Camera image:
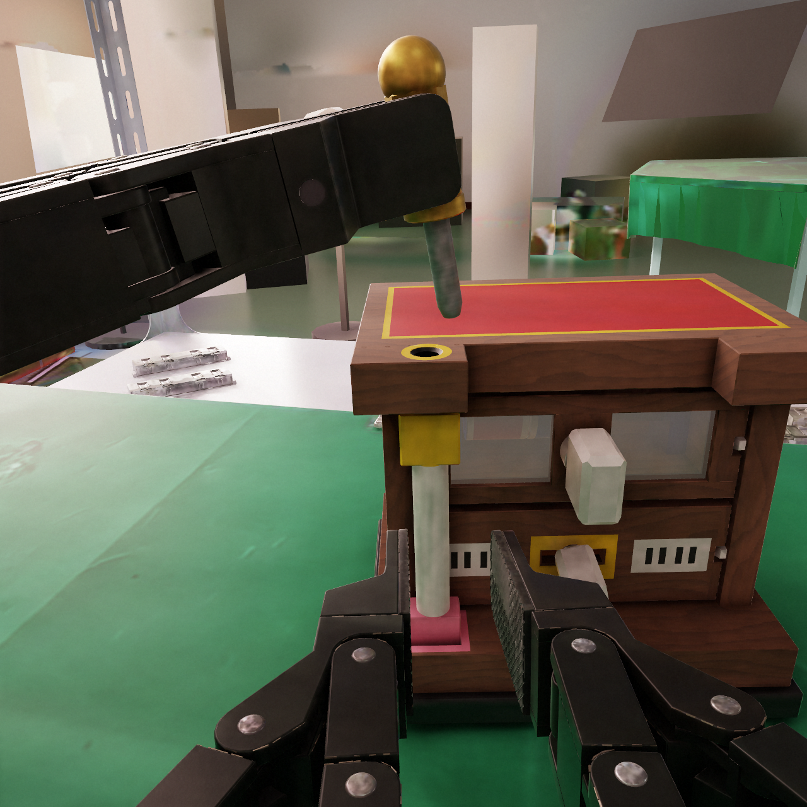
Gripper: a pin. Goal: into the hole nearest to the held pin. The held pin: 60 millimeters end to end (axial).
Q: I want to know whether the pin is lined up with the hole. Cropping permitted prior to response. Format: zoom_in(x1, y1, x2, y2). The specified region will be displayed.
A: zoom_in(330, 210, 590, 470)
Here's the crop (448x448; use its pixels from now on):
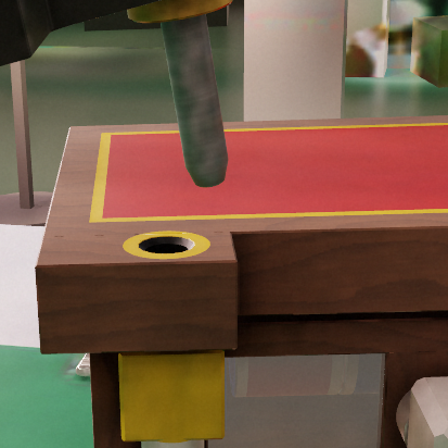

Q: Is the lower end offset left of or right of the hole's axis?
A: Right

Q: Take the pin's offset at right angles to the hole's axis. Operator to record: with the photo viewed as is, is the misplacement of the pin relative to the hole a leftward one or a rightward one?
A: Rightward

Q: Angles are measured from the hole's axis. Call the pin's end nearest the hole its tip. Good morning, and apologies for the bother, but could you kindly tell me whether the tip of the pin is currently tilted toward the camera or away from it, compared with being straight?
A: Away

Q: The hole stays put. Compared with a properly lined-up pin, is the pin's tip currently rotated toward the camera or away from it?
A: The tip is rotated 3° away from the camera.

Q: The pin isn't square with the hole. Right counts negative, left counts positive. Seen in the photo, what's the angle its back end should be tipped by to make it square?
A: -9°

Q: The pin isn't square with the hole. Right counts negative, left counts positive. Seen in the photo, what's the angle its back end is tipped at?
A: 9°

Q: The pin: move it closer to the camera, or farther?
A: Farther

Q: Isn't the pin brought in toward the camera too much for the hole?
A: Yes

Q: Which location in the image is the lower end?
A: [210, 183]

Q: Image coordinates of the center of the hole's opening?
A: [166, 244]

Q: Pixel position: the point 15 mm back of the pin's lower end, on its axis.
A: [192, 76]

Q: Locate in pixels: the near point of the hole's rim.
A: [166, 252]

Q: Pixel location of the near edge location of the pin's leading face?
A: [210, 189]

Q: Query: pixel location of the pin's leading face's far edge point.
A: [209, 177]

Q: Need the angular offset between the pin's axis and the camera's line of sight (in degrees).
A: 71

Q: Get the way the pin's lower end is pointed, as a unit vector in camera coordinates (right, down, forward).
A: [0.18, 0.89, 0.43]

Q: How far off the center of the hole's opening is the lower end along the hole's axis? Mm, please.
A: 11.6 mm

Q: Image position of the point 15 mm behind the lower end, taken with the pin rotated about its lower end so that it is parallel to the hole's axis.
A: [209, 73]

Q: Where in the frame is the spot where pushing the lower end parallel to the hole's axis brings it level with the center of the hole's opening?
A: [210, 262]

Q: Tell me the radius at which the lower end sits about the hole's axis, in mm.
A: 10.5
